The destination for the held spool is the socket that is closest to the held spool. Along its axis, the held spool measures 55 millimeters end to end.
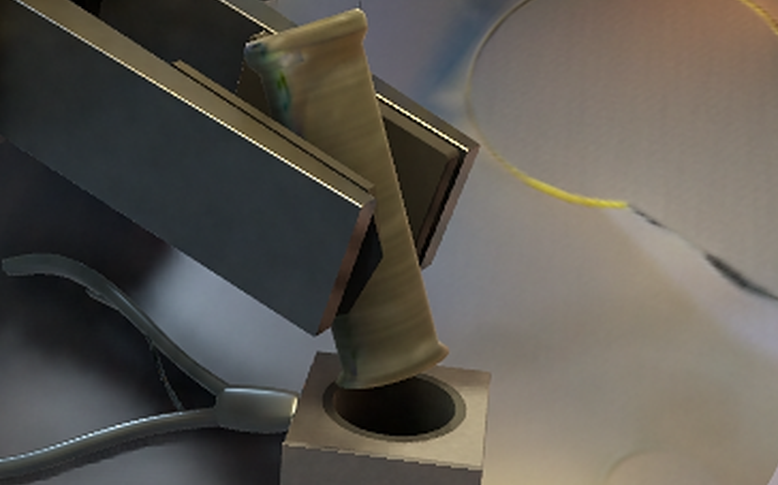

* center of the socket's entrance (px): (394, 403)
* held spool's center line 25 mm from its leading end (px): (350, 217)
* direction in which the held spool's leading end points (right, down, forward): [0.29, 0.92, 0.25]
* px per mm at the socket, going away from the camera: 2.8
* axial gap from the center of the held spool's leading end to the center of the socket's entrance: 8.3 mm
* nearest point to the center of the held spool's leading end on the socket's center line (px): (398, 358)
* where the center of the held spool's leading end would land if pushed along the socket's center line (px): (388, 410)
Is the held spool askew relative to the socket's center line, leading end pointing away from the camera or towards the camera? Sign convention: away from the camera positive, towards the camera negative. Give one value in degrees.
-10
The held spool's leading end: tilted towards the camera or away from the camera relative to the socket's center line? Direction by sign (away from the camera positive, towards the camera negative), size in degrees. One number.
-10
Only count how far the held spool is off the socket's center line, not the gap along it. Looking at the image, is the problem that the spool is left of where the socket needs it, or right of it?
It's left of it.
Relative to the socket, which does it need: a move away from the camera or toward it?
away
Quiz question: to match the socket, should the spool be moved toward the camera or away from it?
Away from it
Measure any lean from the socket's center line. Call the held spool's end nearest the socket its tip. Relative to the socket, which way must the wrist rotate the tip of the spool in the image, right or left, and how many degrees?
Left, 21 degrees
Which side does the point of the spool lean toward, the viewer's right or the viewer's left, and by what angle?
The viewer's right, 21°
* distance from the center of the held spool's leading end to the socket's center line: 2.8 mm
